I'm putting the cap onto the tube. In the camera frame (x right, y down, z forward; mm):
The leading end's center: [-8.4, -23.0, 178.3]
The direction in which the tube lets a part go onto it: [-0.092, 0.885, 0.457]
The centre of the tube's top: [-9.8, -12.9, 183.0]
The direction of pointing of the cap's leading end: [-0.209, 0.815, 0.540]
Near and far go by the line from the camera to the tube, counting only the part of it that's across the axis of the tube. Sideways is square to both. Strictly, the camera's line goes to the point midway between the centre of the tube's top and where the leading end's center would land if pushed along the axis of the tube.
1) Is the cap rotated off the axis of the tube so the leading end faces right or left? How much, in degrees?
left, 7°
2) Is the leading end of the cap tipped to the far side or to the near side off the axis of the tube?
far side
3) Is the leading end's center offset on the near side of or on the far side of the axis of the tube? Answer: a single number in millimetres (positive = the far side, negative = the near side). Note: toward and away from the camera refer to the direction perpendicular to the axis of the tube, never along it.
+0.5
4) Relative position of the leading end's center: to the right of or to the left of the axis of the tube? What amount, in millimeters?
right, 0.3 mm
